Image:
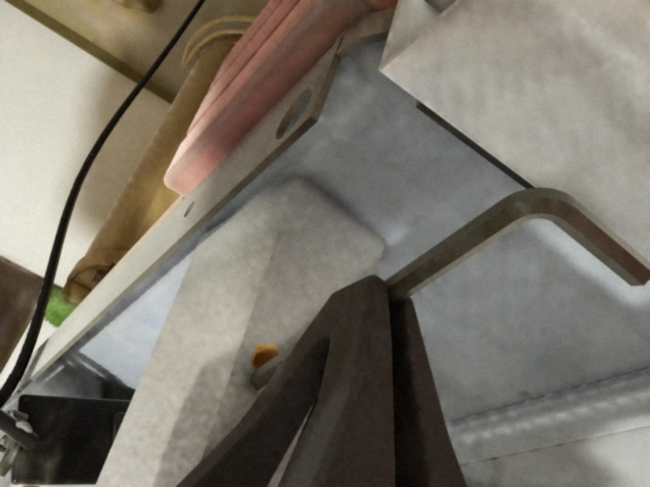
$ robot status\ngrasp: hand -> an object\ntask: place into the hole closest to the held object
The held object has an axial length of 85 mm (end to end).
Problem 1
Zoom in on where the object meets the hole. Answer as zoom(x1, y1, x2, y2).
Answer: zoom(180, 300, 320, 440)
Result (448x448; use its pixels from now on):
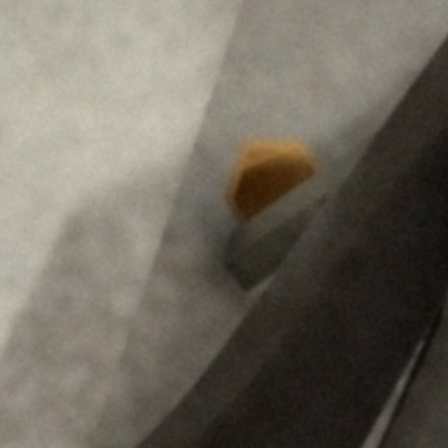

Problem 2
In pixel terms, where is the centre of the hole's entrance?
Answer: (283, 200)

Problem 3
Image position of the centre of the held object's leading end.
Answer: (251, 262)

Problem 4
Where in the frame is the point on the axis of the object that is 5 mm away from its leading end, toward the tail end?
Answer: (292, 235)

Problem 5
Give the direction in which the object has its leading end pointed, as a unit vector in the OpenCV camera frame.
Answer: [-0.64, 0.50, 0.58]

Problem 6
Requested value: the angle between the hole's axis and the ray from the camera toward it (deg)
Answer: 38.4°

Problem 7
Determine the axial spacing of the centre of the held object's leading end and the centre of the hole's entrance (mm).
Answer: 1 mm

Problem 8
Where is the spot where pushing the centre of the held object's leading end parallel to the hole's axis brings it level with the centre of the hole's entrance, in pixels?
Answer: (246, 264)

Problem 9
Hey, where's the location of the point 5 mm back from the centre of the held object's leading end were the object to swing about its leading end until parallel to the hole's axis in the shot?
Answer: (291, 248)

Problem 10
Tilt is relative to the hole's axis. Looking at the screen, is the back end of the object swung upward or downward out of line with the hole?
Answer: upward

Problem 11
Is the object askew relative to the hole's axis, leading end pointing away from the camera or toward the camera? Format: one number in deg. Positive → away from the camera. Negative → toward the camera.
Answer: -5.8

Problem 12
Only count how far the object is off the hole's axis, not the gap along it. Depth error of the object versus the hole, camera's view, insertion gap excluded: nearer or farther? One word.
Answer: nearer

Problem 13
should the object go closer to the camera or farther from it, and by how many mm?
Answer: farther from the camera, 5 mm

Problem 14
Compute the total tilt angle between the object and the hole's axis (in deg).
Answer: 10.8°
